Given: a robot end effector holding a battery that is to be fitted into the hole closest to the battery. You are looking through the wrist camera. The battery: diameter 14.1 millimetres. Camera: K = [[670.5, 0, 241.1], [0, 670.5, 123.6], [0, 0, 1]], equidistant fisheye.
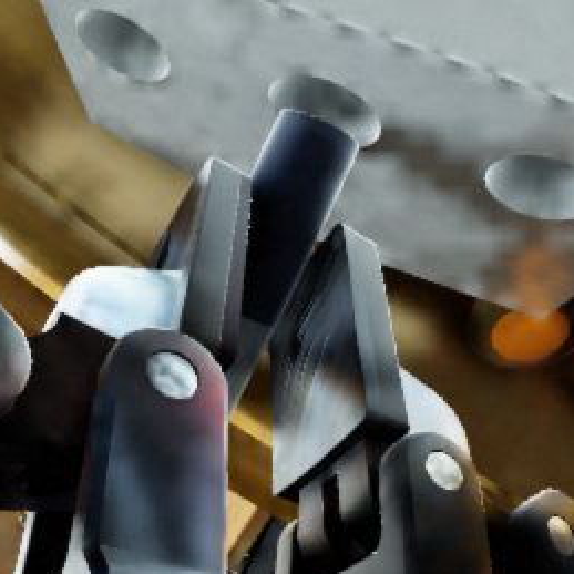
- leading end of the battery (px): [321, 126]
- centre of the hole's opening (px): [323, 113]
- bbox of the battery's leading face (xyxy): [282, 106, 360, 146]
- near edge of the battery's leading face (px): [324, 118]
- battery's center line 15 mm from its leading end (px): [282, 210]
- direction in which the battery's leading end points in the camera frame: [0.43, -0.89, 0.15]
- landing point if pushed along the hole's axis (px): [329, 108]

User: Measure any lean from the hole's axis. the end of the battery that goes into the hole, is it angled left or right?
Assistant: right

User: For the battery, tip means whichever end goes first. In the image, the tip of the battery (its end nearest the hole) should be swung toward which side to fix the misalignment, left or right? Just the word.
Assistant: left

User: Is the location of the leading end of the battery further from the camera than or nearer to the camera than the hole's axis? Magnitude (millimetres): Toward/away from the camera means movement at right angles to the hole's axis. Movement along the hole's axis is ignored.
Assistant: 2.3 mm nearer

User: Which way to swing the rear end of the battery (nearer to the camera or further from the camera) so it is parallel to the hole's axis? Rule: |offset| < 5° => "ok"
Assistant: nearer

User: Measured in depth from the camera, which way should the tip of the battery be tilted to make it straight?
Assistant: Away from the camera
